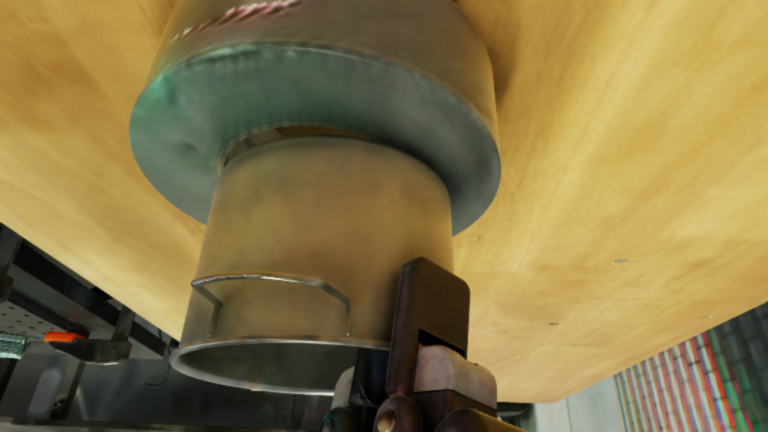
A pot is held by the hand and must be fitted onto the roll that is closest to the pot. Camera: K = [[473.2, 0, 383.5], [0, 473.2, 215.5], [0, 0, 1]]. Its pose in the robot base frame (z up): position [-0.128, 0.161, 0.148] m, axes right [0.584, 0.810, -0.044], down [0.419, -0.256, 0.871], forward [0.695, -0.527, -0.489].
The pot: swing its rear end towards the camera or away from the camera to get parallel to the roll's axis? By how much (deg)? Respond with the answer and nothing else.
towards, 1°
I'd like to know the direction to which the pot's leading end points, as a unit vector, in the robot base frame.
[-0.03, -0.01, -1.00]
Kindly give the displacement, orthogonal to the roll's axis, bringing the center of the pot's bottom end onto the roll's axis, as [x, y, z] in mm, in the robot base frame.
[-6.3, -2.9, 0.0]
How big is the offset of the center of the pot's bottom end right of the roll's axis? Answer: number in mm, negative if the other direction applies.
6.5
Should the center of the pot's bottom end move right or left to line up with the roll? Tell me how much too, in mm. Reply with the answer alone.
left, 6.5 mm
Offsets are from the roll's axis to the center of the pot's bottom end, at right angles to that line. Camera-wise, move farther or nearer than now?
Nearer
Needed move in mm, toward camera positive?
2.4 mm
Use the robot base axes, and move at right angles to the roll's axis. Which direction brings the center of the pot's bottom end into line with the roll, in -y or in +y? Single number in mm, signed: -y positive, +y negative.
2.9
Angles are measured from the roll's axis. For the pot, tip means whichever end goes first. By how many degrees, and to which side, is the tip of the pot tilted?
2° to the left
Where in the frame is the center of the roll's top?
[320, 187]
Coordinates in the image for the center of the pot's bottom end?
[335, 199]
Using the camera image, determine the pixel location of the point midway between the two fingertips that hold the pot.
[420, 280]
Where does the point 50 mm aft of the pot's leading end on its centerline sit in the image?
[326, 322]
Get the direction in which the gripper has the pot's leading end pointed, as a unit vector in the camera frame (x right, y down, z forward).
[0.02, -0.88, 0.47]
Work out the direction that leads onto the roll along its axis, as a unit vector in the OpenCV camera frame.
[0.04, -0.87, 0.49]
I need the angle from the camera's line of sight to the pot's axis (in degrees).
60°
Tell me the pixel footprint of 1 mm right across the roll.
2.5
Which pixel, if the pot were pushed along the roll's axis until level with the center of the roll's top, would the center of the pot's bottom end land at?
[336, 192]
